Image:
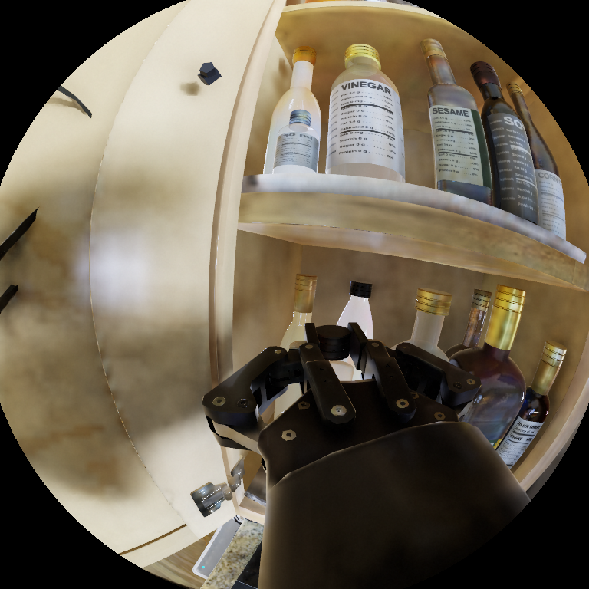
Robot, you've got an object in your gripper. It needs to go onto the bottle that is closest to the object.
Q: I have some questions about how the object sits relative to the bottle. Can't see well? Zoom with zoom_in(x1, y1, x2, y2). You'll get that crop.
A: zoom_in(290, 300, 390, 400)
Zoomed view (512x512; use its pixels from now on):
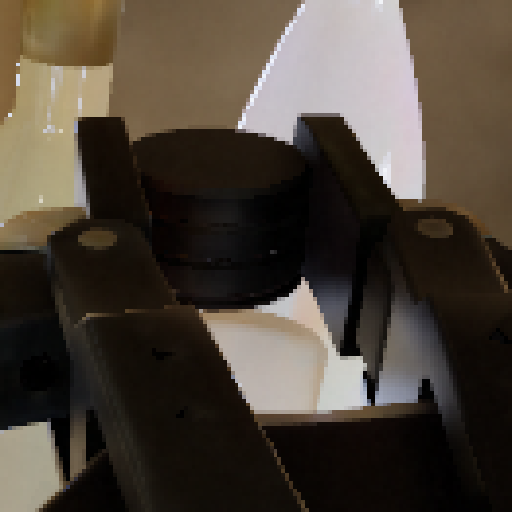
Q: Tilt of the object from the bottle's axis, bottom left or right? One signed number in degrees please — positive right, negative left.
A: 5
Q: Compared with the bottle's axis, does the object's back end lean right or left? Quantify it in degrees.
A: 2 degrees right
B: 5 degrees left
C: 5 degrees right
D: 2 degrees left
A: B
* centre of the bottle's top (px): (252, 344)
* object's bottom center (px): (209, 268)
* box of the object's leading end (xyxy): [114, 231, 303, 312]
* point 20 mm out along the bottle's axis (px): (274, 232)
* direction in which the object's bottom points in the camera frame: [0.00, 0.98, 0.18]
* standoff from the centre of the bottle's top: 12.3 mm
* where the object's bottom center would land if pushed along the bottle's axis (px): (197, 336)
